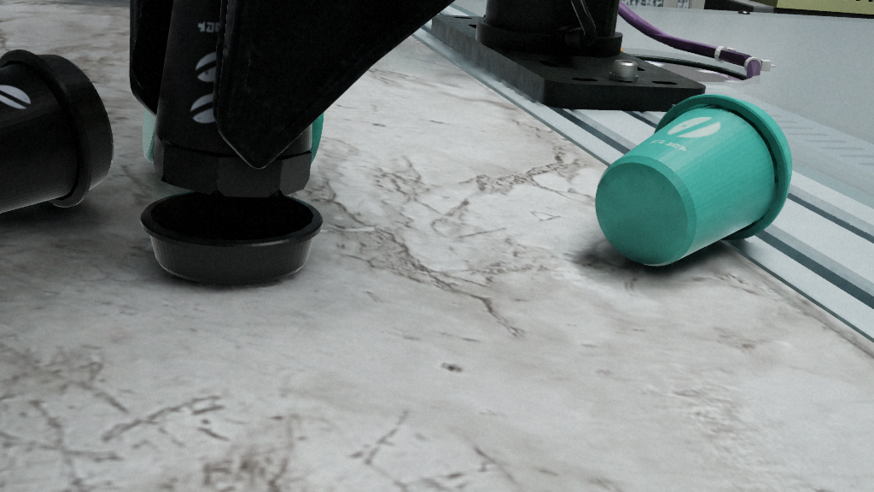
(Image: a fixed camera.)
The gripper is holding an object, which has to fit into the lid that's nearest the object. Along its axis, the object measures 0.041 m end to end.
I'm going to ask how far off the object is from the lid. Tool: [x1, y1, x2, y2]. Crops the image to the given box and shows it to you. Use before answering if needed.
[30, 30, 340, 340]
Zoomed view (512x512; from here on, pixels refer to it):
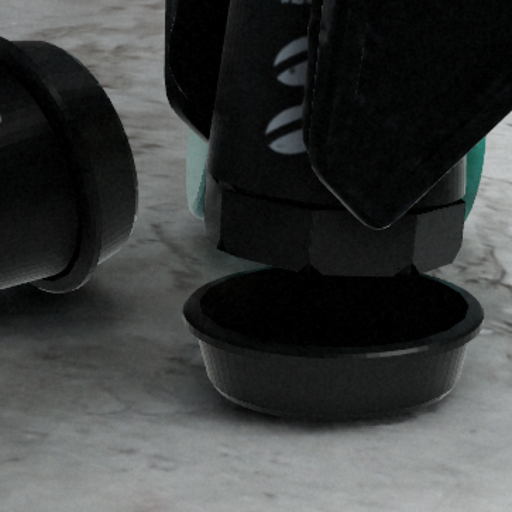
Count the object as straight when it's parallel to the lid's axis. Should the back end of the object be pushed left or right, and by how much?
Left, 4°
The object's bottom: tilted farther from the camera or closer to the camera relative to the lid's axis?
Closer
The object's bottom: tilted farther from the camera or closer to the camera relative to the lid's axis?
Closer
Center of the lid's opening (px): (336, 303)
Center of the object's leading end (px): (331, 244)
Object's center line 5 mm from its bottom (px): (334, 204)
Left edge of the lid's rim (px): (199, 301)
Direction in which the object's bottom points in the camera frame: [-0.14, 0.95, 0.28]
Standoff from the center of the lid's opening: 7.6 mm
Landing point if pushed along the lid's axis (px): (331, 303)
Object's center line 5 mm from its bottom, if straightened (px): (331, 204)
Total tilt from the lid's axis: 5°
